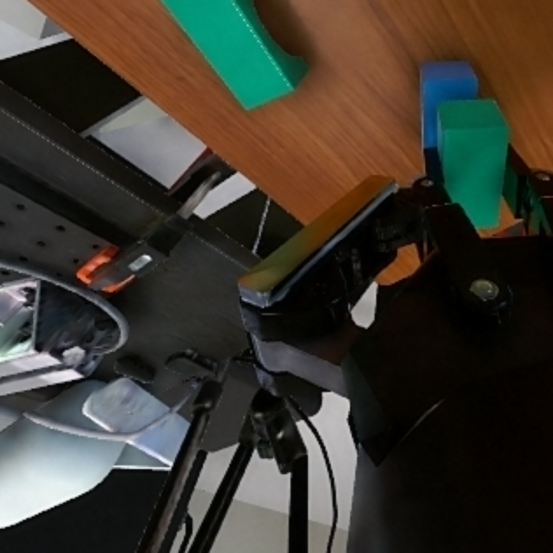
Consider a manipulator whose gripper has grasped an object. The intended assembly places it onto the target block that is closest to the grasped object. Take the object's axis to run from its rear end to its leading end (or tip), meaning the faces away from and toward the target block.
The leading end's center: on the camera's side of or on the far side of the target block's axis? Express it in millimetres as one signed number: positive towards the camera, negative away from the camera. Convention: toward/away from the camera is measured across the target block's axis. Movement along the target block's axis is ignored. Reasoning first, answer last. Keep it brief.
Leading end at x=463, y=149, target block at x=449, y=130
Gap along the axis ≈ 9.7 mm
Pushed straight on, it lands at x=461, y=139
Its miss has a component of 12.0 px away from the camera
Scale that way ≈ 1.52 px/mm
Offset = 12.0 / 1.52 = 7.9 mm
Answer: -7.9

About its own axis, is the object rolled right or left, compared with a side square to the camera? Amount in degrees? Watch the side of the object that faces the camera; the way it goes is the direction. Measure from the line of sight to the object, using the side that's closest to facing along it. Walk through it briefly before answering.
Across its leading end, its midline runs from x=437, y=150 to x=490, y=148
Square to the camera, that would run from x=437, y=155 to x=489, y=142
So it's rolled about 14° right
Answer: Right, 14 deg

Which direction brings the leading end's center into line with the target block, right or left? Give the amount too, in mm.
Left, 5.1 mm

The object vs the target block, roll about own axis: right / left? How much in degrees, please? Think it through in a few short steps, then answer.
Across its leading end, its midline runs from x=437, y=150 to x=490, y=148
Matched to the target block, that would run from x=437, y=150 to x=490, y=148
So it's rolled about 0°
Answer: 0 deg
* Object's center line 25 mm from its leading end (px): x=471, y=179
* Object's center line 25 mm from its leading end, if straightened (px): x=471, y=178
